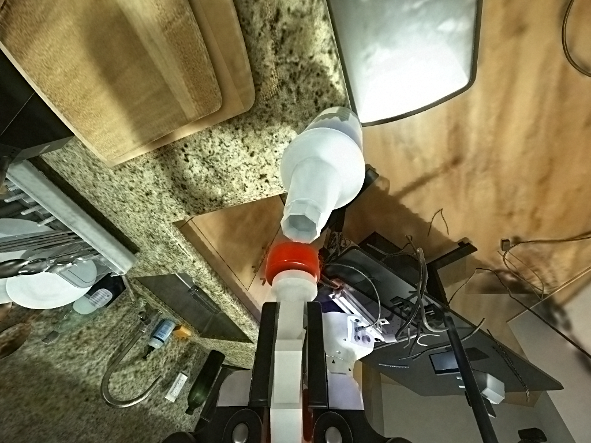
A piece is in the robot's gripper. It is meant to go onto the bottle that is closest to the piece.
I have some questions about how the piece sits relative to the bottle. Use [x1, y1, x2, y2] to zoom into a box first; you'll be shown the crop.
[120, 143, 420, 443]
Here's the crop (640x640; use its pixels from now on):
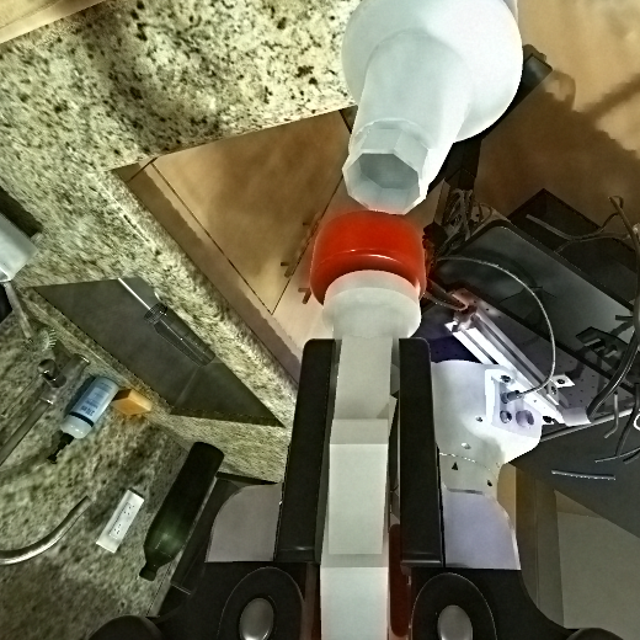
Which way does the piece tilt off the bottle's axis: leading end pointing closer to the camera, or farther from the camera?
Farther
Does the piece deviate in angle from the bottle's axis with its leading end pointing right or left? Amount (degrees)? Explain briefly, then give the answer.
Leading end at (368, 250)
50 mm back along its center line: (363, 428)
If it were straight, that would be at (307, 421)
The difference has a component of 54.1 px right
At about 4.7 px/mm, that's 54.1 / 4.7 = 11.5 mm
Its tail end leans asin(11.5 / 50) = 13° that way, so its leading end points left
Answer: 13 deg left
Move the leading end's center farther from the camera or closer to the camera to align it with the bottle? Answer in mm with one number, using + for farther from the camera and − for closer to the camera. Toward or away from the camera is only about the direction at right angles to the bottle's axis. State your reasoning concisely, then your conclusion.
Leading end at (368, 250), bottle at (383, 183)
Gap along the axis ≈ 15.6 mm
Pushed straight on, it lands at (380, 215)
Its miss has a component of 31.0 px farther from the camera
Scale that way ≈ 2.24 px/mm
Offset = 31.0 / 2.24 = 13.8 mm
Answer: -13.8
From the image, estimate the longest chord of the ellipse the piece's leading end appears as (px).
108
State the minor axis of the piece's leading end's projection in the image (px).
74
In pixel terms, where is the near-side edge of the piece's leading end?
(382, 211)
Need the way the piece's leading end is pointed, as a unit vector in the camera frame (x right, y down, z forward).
[0.01, -0.60, 0.80]
